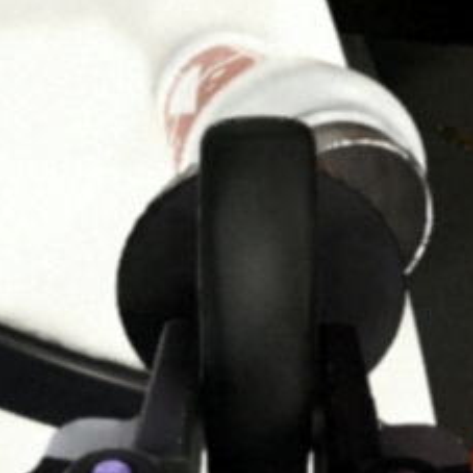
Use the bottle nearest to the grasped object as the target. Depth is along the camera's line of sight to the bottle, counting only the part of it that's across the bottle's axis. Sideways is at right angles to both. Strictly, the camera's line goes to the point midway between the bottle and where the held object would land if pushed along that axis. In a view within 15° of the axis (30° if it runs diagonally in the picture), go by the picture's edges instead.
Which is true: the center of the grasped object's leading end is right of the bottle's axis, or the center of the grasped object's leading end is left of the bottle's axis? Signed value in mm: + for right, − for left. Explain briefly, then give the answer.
Leading end at (261, 267), bottle at (350, 231)
Gap along the axis ≈ 10.1 mm
Pushed straight on, it lands at (253, 250)
Its miss has a component of 90.5 px left
Scale that way ≈ 3.45 px/mm
Offset = 90.5 / 3.45 = 26.2 mm
=> -26.2
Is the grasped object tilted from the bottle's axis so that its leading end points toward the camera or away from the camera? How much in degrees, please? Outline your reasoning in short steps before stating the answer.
Leading end at (261, 267)
50 mm back along its center line: (259, 373)
If it were straight, that would be at (321, 386)
The difference has a component of 39.4 px toward the camera
At about 3.87 px/mm, that's 39.4 / 3.87 = 10.2 mm
Its rear end leans asin(10.2 / 50) = 12° that way, so its leading end points away from the camera
=> away, 12°
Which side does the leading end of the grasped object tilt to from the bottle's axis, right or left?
right
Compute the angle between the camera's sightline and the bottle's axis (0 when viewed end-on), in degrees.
34°
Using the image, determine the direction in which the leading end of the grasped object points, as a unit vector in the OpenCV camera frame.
[0.06, -0.12, 0.99]
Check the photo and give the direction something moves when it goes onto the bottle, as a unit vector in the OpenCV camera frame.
[-0.18, -0.20, 0.96]
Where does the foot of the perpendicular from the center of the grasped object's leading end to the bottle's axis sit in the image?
(364, 246)
